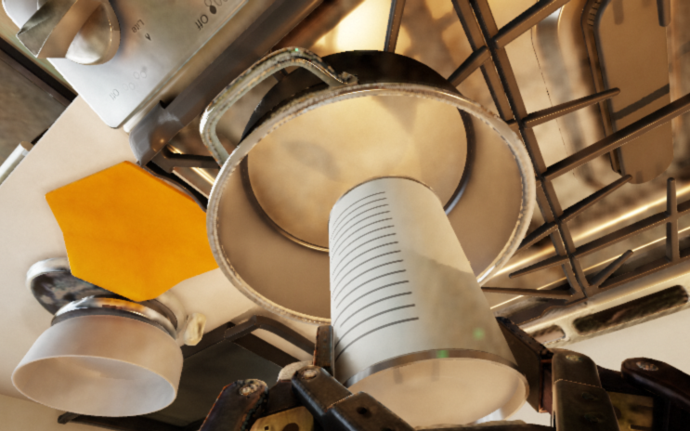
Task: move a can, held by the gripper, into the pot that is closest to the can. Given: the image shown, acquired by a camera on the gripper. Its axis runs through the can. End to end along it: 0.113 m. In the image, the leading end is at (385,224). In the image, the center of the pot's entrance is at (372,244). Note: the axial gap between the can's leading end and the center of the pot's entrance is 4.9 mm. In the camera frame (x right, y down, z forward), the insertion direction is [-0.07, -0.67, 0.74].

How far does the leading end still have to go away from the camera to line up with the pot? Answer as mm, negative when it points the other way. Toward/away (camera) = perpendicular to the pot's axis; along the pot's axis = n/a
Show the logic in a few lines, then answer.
Leading end at (385,224), pot at (372,244)
Gap along the axis ≈ 4.9 mm
Pushed straight in, it lands at (384,219)
Its miss has a component of 22.4 px closer to the camera
Scale that way ≈ 1.05 px/mm
Offset = 22.4 / 1.05 = 21.3 mm
Answer: 21.3

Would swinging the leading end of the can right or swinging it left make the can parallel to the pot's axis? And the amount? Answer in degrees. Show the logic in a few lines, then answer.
Leading end at (385,224)
50 mm back along its center line: (399,283)
If it were straight, that would be at (401,287)
The difference has a component of 1.2 px left
At about 1.9 px/mm, that's 1.2 / 1.9 = 0.6 mm
Its tail end leans asin(0.6 / 50) = 1° that way, so its leading end points right
Answer: left, 1°

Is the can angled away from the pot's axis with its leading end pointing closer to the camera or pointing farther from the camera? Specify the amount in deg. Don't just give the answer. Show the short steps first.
Leading end at (385,224)
50 mm back along its center line: (399,283)
If it were straight, that would be at (401,287)
The difference has a component of 3.5 px closer to the camera
At about 1.13 px/mm, that's 3.5 / 1.13 = 3.1 mm
Its tail end leans asin(3.1 / 50) = 4° that way, so its leading end points farther from the camera
Answer: farther, 4°

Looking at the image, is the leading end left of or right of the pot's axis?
right

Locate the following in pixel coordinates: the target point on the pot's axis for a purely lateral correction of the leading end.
(373,249)
